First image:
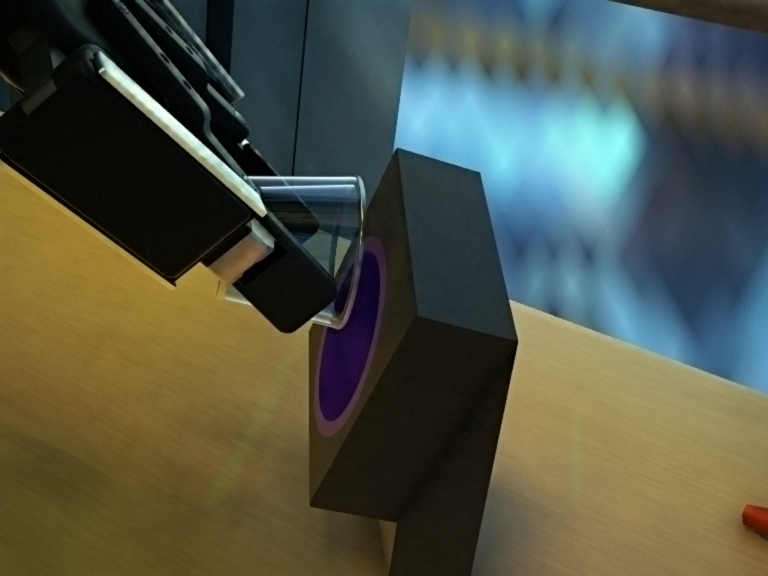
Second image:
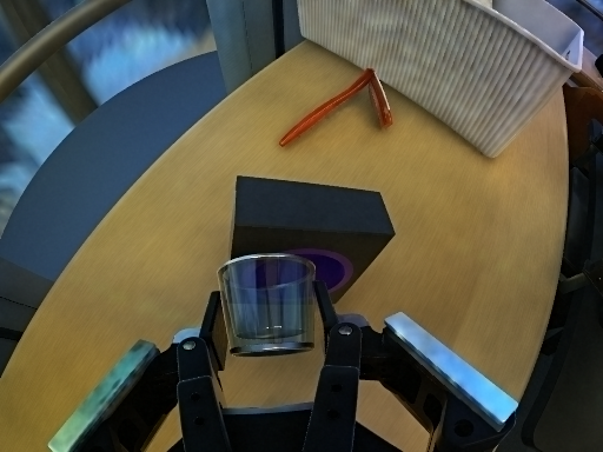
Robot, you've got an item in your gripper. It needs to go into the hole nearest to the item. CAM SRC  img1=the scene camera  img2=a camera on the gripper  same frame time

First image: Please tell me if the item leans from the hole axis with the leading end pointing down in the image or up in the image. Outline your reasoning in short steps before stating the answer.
Leading end at [348, 252]
10 mm back along its center line: [317, 248]
If it were straight, that would be at [318, 244]
The difference has a component of 4.2 px down in the image
At about 3.16 px/mm, that's 4.2 / 3.16 = 1.3 mm
Its rear end leans asin(1.3 / 10) = 7° that way, so its leading end points up in the image
=> up
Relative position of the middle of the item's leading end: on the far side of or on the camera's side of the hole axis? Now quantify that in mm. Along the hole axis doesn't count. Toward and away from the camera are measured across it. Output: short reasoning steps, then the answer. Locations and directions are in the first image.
The first image: leading end at [348, 252], hole at [347, 335]
The second image: leading end at [266, 272], hole at [297, 279]
Let g be the gap along the axis, d the offset away from the first image's camera, and s the offset downward in the first image
s ≈ -25.4 mm
In the first image it looks 6.0 mm out along the axis: 0.96 g + 0.26 d + 0.01 s = 6.0
In the second image it looks -15.2 mm across the axis (right is positive): -0.92 d + 0.38 s = -15.2
Solving: g = 4.9 mm, d = 6.0 mm
=> far side, 6.0 mm
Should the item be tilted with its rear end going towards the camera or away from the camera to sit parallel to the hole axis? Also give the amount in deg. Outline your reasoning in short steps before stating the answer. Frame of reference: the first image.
If it were straight, the item would be seen about 76° from end-on
It's seen about 79° from end-on
Its rear end leans 79 - 76 = 3° away from the camera, so its leading end points towards the camera
=> towards, 3 degrees
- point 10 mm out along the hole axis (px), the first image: [317, 328]
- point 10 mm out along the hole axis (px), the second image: [299, 295]
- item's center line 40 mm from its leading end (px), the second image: [272, 352]
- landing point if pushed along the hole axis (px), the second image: [265, 264]
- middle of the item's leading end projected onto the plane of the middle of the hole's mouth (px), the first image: [362, 256]
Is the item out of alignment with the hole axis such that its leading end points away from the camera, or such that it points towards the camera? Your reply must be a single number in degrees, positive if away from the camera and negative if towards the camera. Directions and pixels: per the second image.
-8
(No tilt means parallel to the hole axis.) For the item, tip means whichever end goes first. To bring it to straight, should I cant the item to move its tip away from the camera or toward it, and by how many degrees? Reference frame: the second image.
Tip away from the camera, 8°
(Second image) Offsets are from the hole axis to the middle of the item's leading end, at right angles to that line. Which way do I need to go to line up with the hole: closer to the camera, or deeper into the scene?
Deeper into the scene.
